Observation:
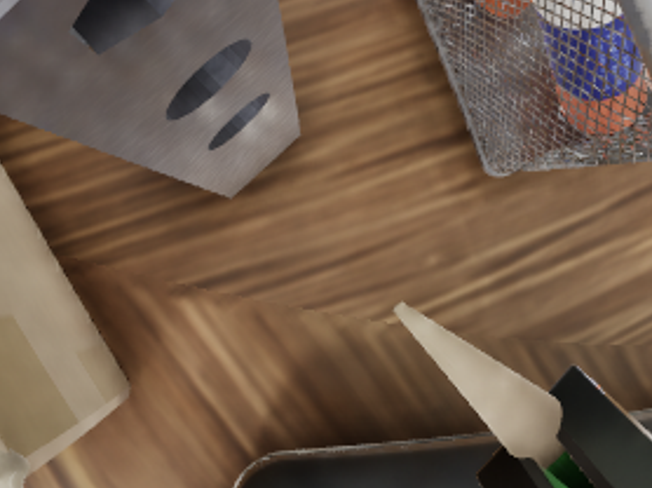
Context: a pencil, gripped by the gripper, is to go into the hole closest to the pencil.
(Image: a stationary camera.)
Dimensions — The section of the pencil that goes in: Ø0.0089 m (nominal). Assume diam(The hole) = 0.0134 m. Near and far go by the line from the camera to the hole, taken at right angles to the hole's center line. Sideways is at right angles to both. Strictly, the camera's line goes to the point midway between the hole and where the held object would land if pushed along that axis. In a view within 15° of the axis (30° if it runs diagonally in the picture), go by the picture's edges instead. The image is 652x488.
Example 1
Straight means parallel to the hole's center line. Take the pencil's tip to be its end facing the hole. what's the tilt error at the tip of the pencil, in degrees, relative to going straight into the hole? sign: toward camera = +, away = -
-3°

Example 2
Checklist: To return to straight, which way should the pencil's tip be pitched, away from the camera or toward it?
The tip should be pitched 3° toward the camera.

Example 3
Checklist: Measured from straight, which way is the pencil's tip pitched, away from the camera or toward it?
The tip is pitched 3° away from the camera.

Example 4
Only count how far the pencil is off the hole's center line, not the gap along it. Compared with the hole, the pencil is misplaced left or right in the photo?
Left

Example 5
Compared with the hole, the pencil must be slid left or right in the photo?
Right

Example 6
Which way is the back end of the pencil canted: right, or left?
It's canted right.

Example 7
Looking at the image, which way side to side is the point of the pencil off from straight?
Left

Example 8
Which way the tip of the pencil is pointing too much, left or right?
It points too much to the left.
